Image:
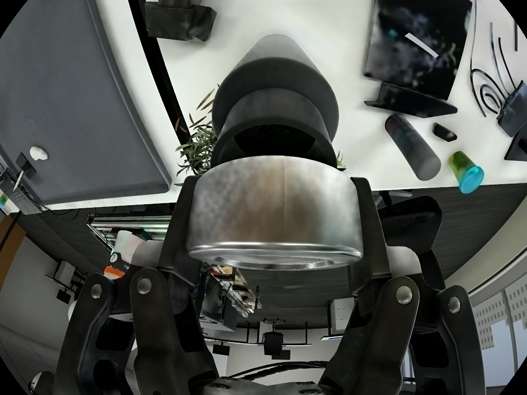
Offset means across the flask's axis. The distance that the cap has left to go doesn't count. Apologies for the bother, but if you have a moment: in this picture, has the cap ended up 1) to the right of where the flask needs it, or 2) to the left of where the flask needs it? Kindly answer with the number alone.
1
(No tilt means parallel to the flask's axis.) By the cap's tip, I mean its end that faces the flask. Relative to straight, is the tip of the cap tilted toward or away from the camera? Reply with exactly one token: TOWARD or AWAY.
TOWARD
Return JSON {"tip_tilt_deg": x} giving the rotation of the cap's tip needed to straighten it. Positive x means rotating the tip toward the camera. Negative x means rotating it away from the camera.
{"tip_tilt_deg": -19}
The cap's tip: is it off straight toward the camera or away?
Toward, by 19°.
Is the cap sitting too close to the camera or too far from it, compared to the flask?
Too far
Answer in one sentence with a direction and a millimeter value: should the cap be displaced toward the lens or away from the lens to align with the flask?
It should be displaced 3.0 mm toward the lens.
